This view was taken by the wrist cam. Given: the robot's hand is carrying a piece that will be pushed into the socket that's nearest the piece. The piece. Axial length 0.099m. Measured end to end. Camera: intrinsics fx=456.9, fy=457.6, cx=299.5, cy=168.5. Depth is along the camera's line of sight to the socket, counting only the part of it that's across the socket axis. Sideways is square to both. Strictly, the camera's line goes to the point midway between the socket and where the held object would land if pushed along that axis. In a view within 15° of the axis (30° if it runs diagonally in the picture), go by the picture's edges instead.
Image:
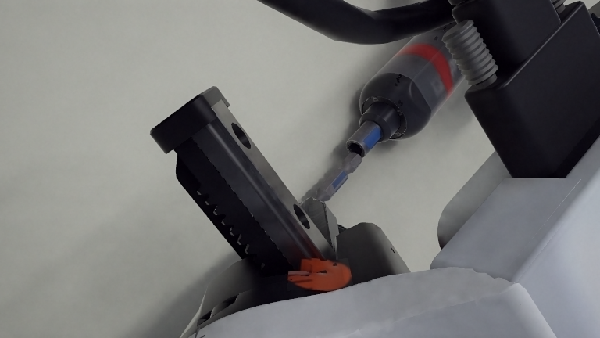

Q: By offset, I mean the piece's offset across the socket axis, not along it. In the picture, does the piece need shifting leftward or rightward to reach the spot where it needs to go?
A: It needs shifting leftward.
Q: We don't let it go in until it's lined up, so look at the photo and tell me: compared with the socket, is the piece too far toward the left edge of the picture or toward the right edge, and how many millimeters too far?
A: Toward the right edge, 2.6 mm
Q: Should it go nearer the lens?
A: Yes
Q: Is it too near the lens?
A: No
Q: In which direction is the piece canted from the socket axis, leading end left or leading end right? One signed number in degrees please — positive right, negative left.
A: 0
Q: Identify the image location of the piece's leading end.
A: [356, 157]
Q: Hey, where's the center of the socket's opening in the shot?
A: [355, 149]
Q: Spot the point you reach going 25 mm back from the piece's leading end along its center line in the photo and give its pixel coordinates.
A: [324, 193]
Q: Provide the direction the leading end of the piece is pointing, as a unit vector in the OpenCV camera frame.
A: [0.60, -0.61, 0.52]
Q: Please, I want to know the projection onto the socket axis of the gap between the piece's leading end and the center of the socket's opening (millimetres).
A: 1.5 mm
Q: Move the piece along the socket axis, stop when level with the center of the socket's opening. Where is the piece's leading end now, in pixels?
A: [358, 155]
